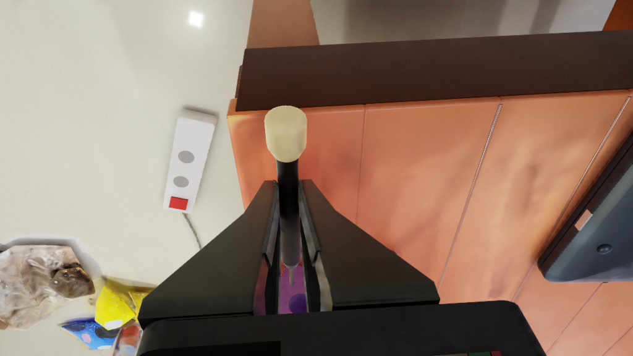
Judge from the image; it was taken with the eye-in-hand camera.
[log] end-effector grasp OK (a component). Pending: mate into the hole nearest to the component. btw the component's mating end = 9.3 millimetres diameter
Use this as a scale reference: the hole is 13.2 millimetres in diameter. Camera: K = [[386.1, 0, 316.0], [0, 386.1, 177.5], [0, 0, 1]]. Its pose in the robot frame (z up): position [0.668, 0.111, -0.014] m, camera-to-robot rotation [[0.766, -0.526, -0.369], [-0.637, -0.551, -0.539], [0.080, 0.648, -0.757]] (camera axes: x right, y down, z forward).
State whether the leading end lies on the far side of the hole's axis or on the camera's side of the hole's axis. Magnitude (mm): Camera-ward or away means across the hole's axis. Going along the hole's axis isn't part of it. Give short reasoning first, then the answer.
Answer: Leading end at (292, 286), hole at (300, 304)
Gap along the axis ≈ 14.1 mm
Pushed straight in, it lands at (292, 301)
Its miss has a component of 3.3 px away from the camera
Scale that way ≈ 1.67 px/mm
Offset = 3.3 / 1.67 = 2.0 mm
Answer: 2.0 mm to the far side
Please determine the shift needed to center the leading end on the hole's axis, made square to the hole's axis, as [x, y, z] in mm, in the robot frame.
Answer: [3.1, -2.7, 2.1]
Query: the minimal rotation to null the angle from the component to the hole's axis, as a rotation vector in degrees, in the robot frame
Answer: [-6, 5, 0]
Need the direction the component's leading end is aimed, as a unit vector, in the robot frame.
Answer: [-0.65, -0.75, -0.14]
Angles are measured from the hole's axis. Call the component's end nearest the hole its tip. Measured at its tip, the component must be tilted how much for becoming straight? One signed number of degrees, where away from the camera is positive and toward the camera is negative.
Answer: -8°
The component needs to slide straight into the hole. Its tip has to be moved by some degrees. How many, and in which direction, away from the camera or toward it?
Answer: 8 degrees, toward the camera.
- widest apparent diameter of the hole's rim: 25 px
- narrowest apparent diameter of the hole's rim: 22 px
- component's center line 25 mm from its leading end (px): (291, 261)
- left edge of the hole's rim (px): (288, 304)
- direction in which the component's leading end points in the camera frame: [-0.03, 0.66, 0.75]
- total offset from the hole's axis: 4.6 mm
